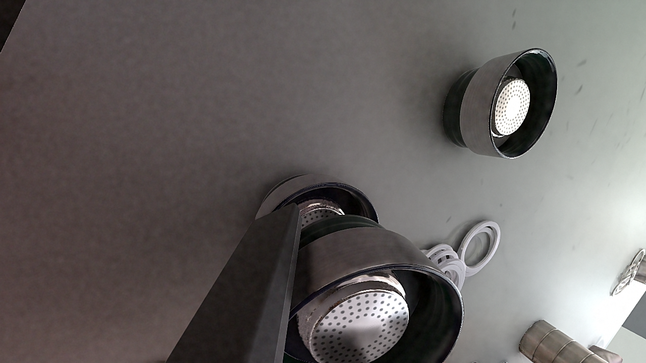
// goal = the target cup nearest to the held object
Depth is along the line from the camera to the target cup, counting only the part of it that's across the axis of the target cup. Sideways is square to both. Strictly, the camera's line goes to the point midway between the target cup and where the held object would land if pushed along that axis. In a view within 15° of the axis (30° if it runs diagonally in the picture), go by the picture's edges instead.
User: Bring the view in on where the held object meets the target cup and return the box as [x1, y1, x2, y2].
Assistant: [160, 103, 420, 363]
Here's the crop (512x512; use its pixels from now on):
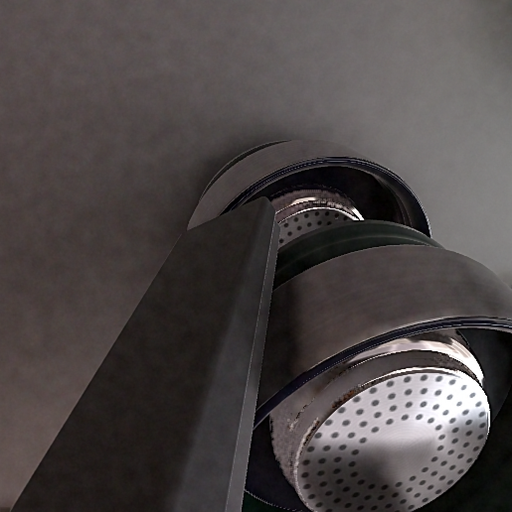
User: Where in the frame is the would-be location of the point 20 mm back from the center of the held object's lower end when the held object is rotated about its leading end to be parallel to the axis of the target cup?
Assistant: (390, 393)
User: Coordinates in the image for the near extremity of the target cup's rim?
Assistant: (259, 187)
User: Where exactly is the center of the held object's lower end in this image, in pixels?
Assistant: (348, 329)
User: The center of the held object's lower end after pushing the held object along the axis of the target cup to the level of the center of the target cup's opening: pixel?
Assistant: (330, 301)
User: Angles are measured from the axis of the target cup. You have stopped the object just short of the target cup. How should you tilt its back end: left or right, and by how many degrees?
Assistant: Right, 9°
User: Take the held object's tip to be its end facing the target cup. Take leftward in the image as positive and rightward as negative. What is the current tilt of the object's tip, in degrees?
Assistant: -9°
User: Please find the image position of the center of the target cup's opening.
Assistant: (323, 282)
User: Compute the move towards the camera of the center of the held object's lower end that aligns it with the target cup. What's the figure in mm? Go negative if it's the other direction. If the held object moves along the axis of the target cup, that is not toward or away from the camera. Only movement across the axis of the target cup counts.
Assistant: 6
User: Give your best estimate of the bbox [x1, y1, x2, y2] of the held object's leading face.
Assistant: [221, 218, 460, 422]
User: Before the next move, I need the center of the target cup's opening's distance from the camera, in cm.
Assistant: 11.2 cm
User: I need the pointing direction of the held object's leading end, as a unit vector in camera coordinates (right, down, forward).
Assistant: [-0.22, -0.32, 0.92]
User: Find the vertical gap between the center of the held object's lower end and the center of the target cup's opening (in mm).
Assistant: 12
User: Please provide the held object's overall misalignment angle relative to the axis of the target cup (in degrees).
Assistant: 9
